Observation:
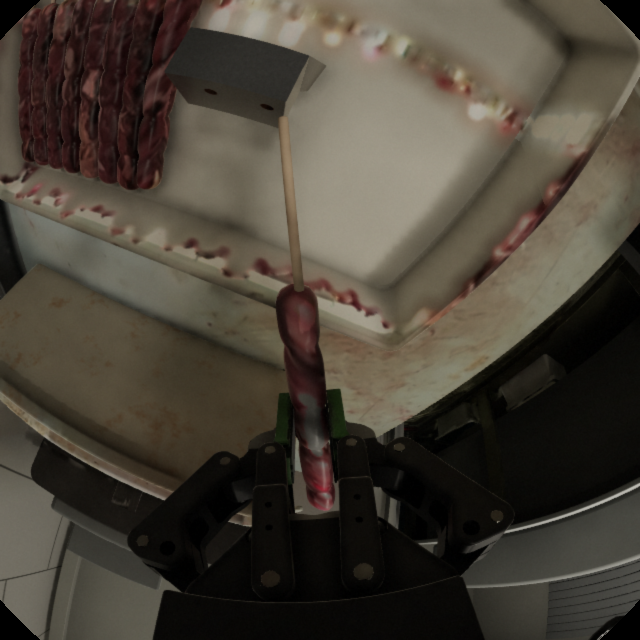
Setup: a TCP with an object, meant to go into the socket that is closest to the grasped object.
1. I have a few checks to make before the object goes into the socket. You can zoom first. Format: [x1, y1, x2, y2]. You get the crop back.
[230, 90, 330, 190]
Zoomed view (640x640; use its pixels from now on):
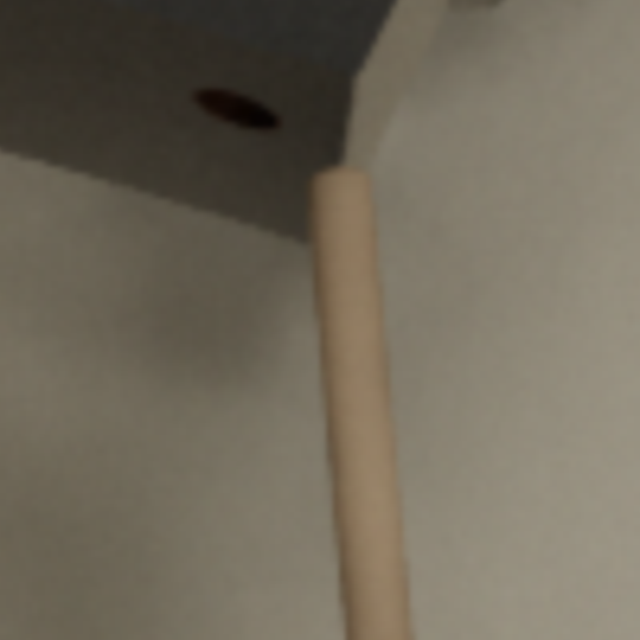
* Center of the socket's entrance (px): x=237, y=110
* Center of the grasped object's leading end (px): x=338, y=175
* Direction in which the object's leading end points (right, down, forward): [-0.08, -0.94, -0.33]
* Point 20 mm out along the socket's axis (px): x=114, y=381
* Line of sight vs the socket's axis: 71°
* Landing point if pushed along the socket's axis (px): x=353, y=143
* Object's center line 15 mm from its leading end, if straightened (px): x=246, y=380
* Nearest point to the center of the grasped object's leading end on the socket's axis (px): x=221, y=142
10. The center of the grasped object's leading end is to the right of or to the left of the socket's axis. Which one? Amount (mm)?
8 mm right
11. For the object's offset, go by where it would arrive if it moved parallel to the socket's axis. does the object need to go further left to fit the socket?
yes
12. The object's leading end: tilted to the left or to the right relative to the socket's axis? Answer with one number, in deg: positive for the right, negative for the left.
-26
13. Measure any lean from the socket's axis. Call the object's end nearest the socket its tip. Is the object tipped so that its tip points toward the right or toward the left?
Its tip points toward the left.
